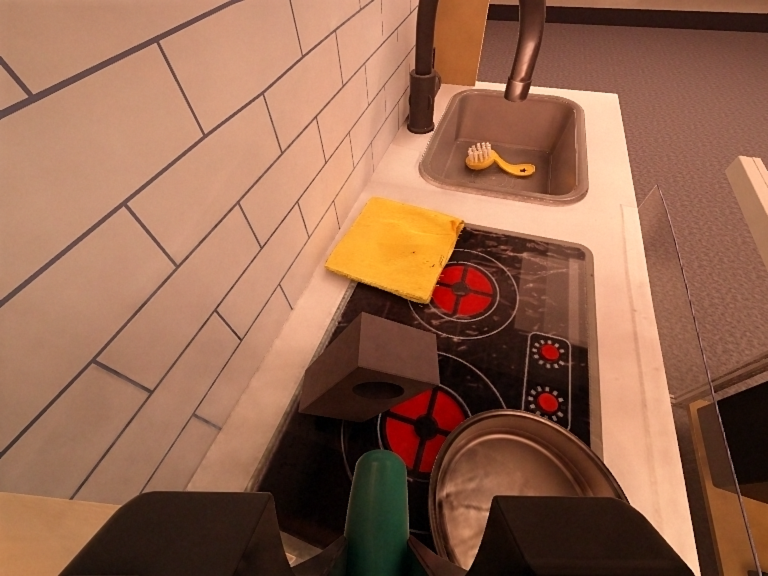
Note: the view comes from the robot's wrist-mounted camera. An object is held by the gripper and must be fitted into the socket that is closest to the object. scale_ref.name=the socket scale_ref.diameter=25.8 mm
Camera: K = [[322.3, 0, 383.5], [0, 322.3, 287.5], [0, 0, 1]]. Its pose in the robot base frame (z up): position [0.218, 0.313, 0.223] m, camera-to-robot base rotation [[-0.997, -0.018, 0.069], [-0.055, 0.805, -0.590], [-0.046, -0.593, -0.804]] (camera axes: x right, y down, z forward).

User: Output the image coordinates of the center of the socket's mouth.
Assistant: (378, 391)
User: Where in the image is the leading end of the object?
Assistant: (381, 451)
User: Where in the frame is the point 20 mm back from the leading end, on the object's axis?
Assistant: (379, 503)
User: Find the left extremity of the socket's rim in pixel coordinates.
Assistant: (352, 390)
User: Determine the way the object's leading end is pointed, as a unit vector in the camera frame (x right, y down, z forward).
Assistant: [0.03, -0.75, 0.66]
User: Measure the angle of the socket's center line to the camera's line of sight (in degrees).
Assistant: 71
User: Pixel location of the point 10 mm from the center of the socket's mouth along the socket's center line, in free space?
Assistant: (377, 412)
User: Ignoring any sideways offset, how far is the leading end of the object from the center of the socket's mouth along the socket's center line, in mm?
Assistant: 25.8 mm
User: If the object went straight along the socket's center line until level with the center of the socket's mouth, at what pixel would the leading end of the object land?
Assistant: (382, 394)
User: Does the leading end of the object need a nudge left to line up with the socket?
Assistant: Yes
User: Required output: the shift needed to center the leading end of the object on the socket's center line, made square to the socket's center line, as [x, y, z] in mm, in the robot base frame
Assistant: [1.9, 0.1, 5.3]
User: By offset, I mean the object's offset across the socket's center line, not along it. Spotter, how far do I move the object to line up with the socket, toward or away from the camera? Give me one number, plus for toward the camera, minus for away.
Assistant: +5.2 mm
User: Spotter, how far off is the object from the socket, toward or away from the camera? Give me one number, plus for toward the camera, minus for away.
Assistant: -5.2 mm
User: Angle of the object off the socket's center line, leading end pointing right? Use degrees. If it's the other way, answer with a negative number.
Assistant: +1
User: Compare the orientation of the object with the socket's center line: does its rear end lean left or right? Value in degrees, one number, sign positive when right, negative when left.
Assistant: -1
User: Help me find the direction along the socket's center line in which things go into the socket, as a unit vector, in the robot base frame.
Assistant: [0.03, -1.00, 0.00]
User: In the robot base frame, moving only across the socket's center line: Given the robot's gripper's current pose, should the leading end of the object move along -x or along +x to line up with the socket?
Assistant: +x
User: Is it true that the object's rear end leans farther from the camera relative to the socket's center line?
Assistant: No
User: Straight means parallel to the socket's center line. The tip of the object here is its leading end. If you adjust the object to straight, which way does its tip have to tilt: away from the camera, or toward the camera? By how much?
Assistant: Toward the camera, 5 degrees
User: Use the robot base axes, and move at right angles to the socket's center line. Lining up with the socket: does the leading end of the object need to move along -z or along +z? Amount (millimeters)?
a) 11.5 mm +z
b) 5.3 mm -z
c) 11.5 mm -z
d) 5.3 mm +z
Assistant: d
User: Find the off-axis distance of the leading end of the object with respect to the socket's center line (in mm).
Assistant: 5.6
